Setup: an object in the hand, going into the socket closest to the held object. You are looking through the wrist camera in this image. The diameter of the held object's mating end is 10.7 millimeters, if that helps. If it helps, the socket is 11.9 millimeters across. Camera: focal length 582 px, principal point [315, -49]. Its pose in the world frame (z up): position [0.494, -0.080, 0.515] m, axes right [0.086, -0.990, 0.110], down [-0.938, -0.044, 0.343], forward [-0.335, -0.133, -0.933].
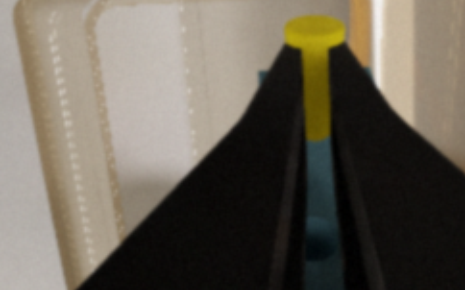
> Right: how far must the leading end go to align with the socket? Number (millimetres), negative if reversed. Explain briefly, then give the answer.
Leading end at [314, 137], socket at [312, 238]
Gap along the axis ≈ 25.6 mm
Pushed straight in, it lands at [312, 236]
Its miss has a component of 0.1 px left
Scale that way ≈ 4.65 px/mm
Offset = 0.1 / 4.65 = 0.0 mm
Answer: 0.0
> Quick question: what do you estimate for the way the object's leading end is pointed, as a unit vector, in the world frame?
[-0.99, -0.07, 0.11]
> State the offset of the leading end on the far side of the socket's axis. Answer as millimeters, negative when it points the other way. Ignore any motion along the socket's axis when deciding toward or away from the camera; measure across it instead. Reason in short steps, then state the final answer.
Leading end at [314, 137], socket at [312, 238]
Gap along the axis ≈ 25.6 mm
Pushed straight in, it lands at [312, 236]
Its miss has a component of 1.8 px to the far side
Scale that way ≈ 3.74 px/mm
Offset = 1.8 / 3.74 = 0.5 mm
Answer: +0.5
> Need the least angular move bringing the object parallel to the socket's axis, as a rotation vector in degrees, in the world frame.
[0, -6, 0]
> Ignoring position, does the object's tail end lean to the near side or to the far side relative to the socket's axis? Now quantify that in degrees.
far side, 6°
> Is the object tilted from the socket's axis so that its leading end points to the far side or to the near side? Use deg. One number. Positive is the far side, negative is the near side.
-6
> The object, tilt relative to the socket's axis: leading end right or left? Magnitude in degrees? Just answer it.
right, 1°
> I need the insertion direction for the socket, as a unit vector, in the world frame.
[-1.00, -0.07, 0.00]
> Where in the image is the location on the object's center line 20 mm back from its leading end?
[314, 44]
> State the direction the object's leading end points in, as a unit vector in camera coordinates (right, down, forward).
[0.00, 0.97, 0.24]
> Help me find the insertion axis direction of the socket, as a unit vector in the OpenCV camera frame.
[-0.02, 0.94, 0.34]
